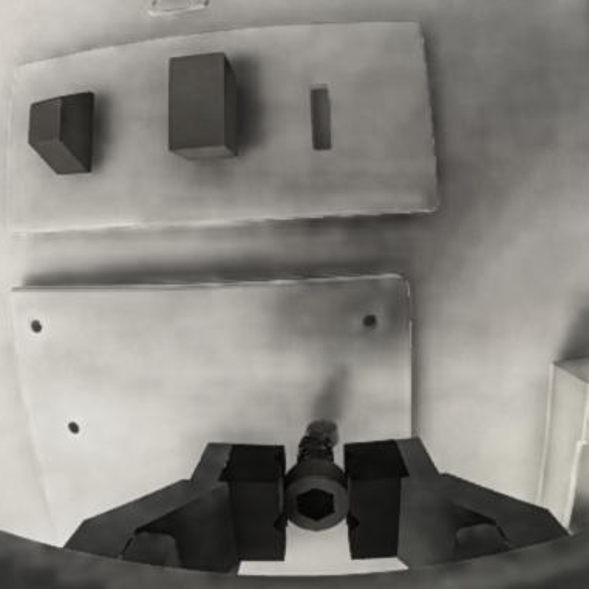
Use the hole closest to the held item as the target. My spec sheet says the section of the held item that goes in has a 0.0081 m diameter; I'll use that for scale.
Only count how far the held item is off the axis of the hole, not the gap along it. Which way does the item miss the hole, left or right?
left
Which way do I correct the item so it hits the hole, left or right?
right
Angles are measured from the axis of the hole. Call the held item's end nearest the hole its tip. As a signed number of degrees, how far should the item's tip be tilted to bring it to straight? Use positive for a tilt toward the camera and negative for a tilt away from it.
+4°
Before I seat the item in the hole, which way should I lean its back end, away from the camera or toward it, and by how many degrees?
Away from the camera, by 4 degrees.
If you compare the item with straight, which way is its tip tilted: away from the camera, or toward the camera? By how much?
Away from the camera, 4 degrees
